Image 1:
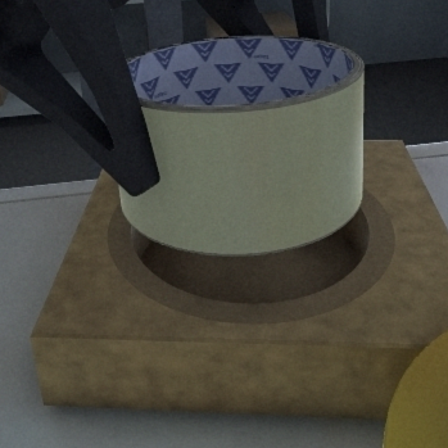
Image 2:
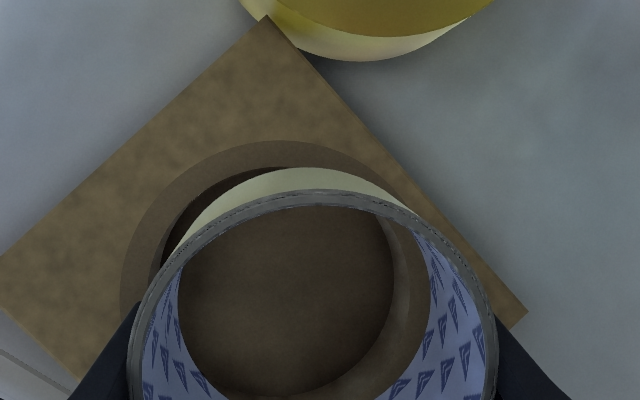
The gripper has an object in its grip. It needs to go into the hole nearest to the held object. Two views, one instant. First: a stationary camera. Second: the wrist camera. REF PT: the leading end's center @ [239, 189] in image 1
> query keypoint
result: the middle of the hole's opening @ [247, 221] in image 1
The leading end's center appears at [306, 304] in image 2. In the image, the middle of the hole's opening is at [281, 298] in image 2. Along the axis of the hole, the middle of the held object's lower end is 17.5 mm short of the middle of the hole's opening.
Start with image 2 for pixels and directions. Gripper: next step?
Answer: Swing the object's back end 5° toward the top of the picture, pivoting on its leading end. Move the object 6.7 mm left and 2.5 mm toward the bottom of the picture. Then push it straight in.
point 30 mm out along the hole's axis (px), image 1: [246, 149]
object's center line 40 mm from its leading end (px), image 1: [232, 80]
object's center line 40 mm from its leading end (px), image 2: [316, 364]
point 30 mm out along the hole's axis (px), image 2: [286, 325]
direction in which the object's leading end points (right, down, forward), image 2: [-0.08, -0.16, 0.98]
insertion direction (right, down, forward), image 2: [-0.11, -0.08, 0.99]
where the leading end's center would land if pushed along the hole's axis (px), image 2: [301, 290]
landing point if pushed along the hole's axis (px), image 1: [240, 231]
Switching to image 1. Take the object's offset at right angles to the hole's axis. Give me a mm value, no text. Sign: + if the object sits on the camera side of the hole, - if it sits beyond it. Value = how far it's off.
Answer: 6.5
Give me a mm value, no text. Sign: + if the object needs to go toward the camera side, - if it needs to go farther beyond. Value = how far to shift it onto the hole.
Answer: -6.5
